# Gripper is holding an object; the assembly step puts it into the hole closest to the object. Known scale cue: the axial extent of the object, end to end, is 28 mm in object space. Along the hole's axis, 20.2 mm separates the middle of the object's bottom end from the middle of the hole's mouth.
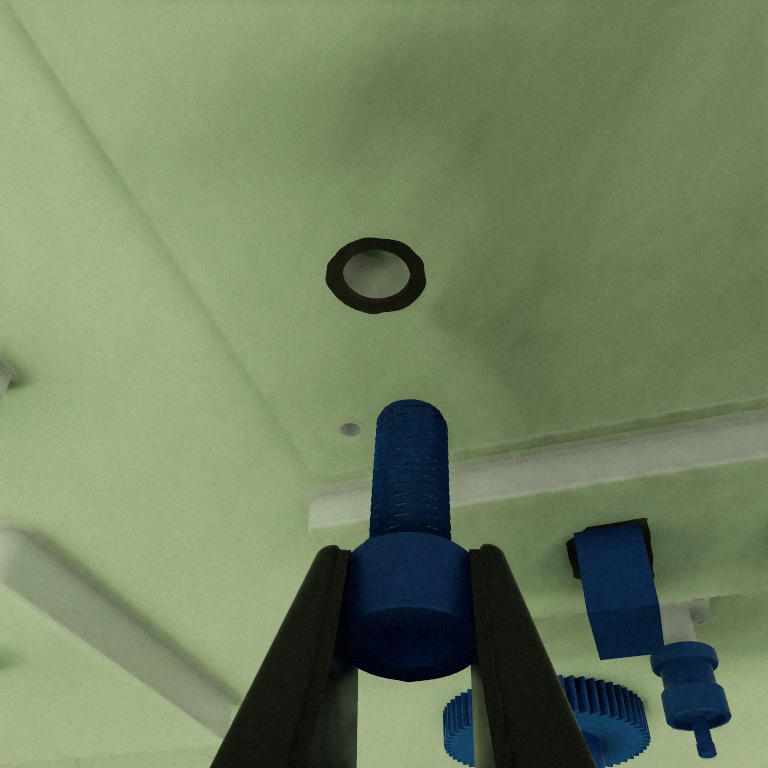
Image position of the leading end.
(412, 424)
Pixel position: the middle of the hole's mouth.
(376, 277)
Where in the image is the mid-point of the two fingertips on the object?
(419, 594)
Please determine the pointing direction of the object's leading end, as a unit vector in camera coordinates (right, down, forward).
[0.03, -0.66, 0.75]
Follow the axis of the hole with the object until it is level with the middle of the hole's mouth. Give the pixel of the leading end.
(411, 310)
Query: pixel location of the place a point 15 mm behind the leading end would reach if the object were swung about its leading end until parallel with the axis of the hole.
(413, 536)
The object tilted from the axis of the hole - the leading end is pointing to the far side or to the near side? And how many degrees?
6 deg to the far side
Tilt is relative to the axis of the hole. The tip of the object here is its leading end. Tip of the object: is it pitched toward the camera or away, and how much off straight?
Away, 6°
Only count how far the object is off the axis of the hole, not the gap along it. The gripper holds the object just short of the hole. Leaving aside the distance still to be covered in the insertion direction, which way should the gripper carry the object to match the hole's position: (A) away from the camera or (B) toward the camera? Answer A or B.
B
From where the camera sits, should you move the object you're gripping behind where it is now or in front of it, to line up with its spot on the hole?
In front
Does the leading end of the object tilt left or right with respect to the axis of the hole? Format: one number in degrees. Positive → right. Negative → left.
+1
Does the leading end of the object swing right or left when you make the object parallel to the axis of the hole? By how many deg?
1 deg left
